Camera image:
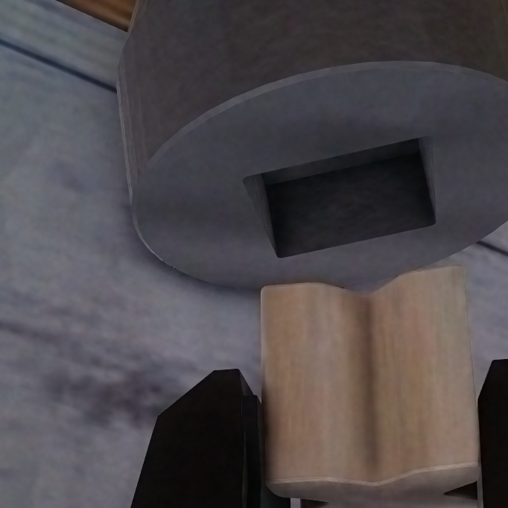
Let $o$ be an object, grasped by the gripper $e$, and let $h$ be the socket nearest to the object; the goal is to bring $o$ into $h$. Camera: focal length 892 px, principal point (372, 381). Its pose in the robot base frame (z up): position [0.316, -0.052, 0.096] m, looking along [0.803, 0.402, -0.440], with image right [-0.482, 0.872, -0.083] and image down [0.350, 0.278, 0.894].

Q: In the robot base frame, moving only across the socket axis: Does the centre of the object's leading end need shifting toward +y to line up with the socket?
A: Yes
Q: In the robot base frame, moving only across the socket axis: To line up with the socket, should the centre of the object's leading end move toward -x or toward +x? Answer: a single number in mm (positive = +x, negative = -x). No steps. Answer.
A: 15.1
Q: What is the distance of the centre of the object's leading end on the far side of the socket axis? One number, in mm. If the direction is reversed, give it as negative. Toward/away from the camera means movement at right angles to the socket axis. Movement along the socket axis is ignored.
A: -17.7
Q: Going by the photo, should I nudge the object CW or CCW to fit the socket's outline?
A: Nudge it 3° CW.
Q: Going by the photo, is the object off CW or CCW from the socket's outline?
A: It's off 3° CCW.
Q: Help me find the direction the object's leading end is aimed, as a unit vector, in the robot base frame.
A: [-0.03, -0.16, -0.99]
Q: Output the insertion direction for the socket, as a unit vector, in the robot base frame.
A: [0.00, -0.30, -0.95]
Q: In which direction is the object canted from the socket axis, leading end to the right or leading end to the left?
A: Right
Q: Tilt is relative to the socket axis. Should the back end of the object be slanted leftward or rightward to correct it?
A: It should be slanted rightward.
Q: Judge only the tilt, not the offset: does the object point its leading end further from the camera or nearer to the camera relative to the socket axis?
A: Further
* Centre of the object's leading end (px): (374, 315)
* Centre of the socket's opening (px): (347, 203)
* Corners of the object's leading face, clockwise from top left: (258, 284), (463, 261), (471, 342), (302, 358)
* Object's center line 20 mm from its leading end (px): (381, 463)
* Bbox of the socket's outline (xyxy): [240, 134, 436, 258]
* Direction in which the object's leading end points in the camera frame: [-0.05, -0.94, 0.34]
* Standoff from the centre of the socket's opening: 26.6 mm
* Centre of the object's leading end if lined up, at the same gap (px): (379, 358)
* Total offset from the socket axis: 17.7 mm
